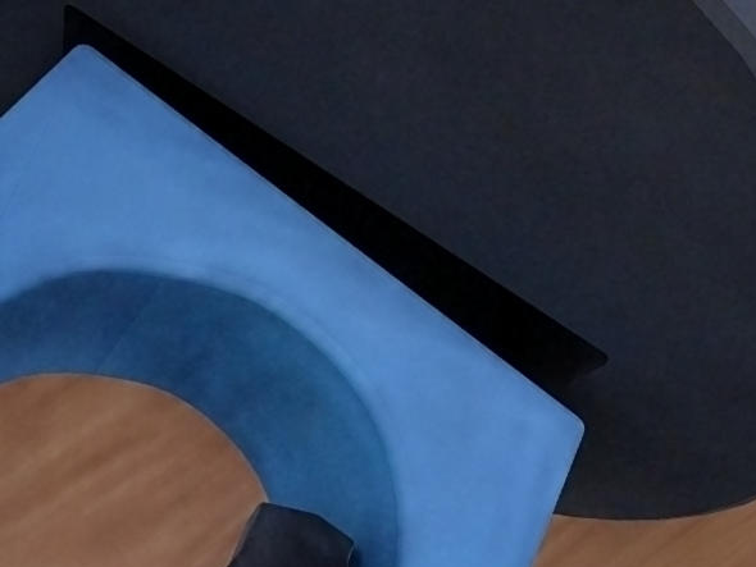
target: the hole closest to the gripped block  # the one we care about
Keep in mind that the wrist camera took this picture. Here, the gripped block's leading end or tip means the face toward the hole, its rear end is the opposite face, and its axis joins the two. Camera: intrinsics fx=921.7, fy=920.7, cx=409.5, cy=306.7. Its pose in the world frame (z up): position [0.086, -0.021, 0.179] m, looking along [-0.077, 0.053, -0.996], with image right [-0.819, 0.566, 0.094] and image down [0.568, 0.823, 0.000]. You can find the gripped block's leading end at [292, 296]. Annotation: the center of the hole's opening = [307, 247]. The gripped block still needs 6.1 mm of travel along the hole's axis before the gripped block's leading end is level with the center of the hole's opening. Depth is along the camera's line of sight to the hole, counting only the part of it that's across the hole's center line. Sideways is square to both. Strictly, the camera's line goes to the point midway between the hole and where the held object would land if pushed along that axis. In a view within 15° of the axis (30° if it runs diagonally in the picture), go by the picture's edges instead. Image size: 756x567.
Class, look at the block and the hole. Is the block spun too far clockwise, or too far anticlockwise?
clockwise
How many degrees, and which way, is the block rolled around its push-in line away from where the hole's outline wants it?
6° clockwise.
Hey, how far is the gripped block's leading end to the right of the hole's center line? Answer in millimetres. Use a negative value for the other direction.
+1.7
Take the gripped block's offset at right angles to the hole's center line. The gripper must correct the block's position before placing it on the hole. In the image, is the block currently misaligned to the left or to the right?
To the right
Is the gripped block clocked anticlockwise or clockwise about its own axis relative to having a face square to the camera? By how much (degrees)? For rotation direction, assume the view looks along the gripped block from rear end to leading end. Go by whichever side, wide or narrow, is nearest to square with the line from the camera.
4° clockwise
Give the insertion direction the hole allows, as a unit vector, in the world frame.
[-0.83, -0.35, -0.42]
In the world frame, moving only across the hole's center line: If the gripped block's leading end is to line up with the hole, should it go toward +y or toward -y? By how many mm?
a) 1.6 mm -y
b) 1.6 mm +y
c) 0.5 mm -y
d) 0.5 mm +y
a
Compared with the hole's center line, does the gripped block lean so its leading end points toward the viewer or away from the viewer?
away
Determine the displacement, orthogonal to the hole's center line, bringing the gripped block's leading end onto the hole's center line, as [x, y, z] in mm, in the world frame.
[0.7, -1.6, 0.0]
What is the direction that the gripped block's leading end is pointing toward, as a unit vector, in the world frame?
[-0.77, -0.31, -0.55]
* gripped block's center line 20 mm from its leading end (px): [193, 438]
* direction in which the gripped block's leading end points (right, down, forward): [0.41, -0.70, 0.59]
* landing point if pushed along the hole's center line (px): [319, 255]
